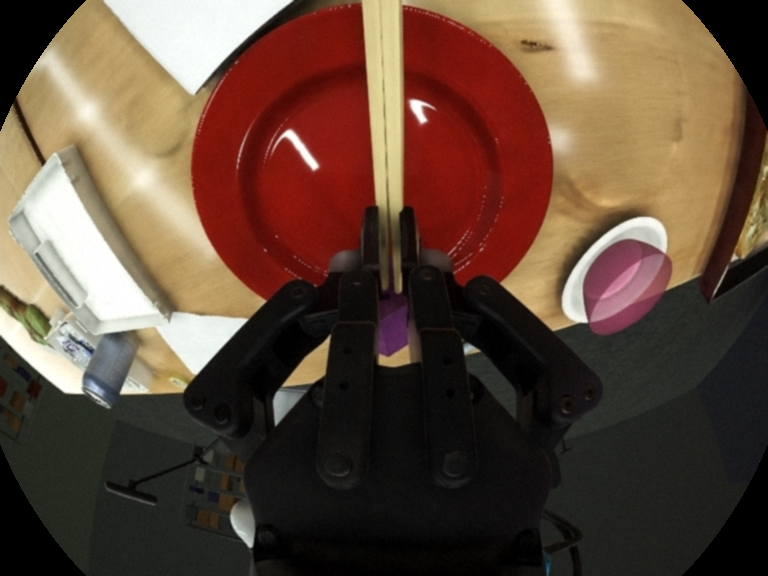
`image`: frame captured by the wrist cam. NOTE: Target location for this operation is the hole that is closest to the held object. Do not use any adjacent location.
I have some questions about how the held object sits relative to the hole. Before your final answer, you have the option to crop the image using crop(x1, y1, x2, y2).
crop(340, 240, 440, 340)
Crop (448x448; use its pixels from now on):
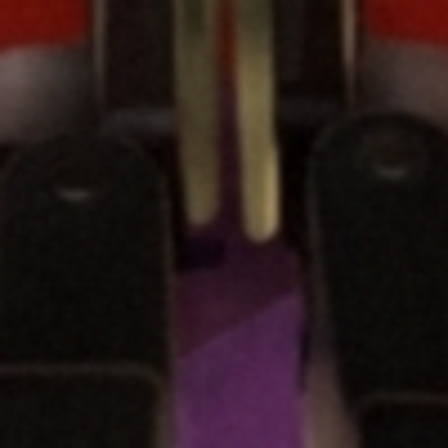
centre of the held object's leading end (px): x=231, y=220
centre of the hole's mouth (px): x=173, y=256
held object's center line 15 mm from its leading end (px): x=229, y=130
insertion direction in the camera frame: [0.13, 0.70, 0.70]
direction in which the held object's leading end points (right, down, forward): [0.04, 0.70, 0.72]
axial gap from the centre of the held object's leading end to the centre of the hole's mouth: 3.7 mm
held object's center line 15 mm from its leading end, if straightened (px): x=216, y=129
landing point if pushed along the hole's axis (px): x=234, y=241

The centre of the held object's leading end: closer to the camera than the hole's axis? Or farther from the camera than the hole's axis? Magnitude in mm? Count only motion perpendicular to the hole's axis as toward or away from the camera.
0.5 mm farther

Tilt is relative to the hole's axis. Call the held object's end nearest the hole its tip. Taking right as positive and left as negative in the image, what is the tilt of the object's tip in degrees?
-6°

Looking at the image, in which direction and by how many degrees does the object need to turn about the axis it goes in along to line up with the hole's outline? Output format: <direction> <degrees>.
counterclockwise 26
